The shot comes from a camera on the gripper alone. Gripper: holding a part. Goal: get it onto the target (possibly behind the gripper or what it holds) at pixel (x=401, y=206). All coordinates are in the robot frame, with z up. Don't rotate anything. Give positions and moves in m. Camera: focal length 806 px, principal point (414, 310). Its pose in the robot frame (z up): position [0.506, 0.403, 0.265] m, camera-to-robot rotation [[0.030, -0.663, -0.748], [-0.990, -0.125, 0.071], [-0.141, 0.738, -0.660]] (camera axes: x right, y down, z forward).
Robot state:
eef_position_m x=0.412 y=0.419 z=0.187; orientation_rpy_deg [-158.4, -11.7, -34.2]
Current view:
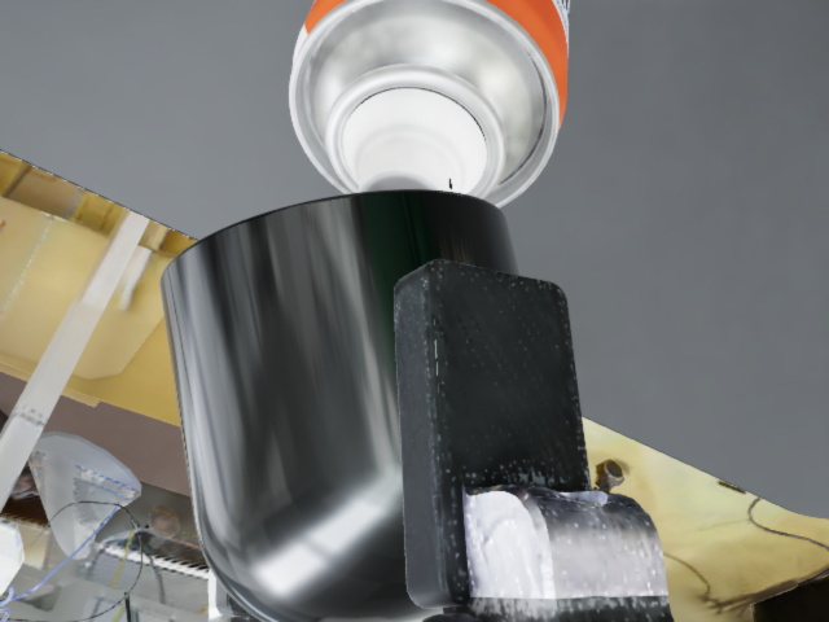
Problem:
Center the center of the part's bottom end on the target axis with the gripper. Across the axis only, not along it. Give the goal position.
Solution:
x=0.412 y=0.412 z=0.187
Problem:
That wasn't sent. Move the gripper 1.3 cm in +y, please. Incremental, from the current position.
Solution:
x=0.000 y=0.013 z=0.000
